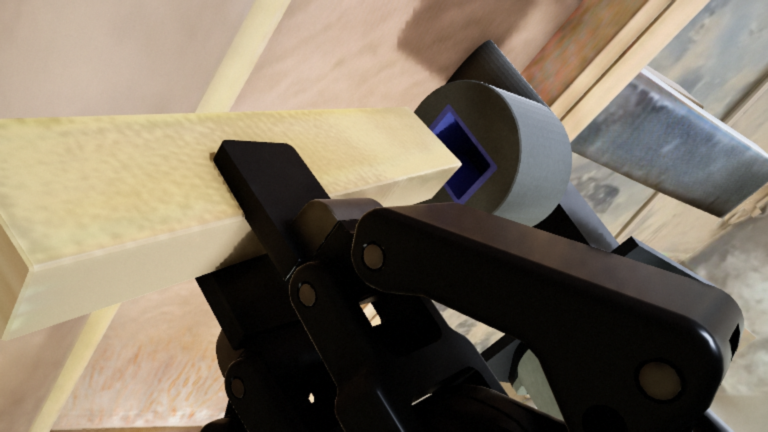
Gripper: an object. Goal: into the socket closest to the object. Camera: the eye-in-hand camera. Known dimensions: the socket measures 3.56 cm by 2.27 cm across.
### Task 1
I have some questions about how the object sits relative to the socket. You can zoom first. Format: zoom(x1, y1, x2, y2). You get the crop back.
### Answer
zoom(290, 0, 640, 350)
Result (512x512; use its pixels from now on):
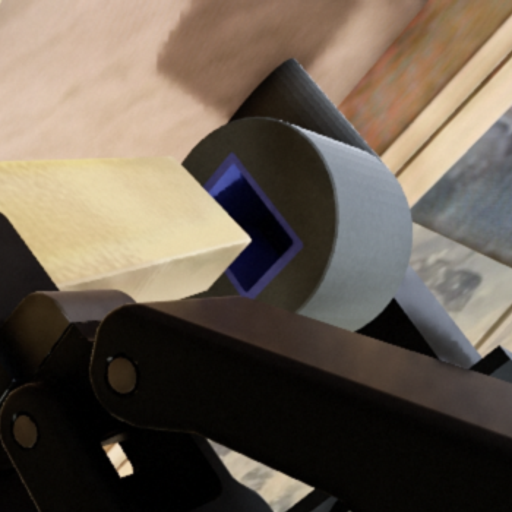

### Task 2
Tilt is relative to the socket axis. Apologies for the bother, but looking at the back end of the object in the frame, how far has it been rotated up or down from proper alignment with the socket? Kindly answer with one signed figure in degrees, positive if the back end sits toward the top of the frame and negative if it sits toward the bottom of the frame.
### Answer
-9°

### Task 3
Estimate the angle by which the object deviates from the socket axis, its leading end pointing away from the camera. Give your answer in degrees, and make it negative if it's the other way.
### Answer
14

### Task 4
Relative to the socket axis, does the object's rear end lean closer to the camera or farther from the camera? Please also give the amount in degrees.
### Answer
Closer, 14°

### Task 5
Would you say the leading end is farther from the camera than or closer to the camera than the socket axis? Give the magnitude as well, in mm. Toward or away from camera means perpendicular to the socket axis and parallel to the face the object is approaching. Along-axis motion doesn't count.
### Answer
Closer, 4.6 mm

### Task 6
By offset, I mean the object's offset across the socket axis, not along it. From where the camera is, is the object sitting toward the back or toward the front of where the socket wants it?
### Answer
front

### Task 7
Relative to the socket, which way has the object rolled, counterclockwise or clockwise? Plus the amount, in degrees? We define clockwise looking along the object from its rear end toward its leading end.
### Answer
0°
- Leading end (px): (189, 223)
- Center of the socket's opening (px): (239, 227)
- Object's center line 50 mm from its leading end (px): (88, 241)
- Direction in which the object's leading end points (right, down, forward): [0.53, -0.18, 0.83]
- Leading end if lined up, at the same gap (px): (178, 216)
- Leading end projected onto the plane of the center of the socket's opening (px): (250, 234)
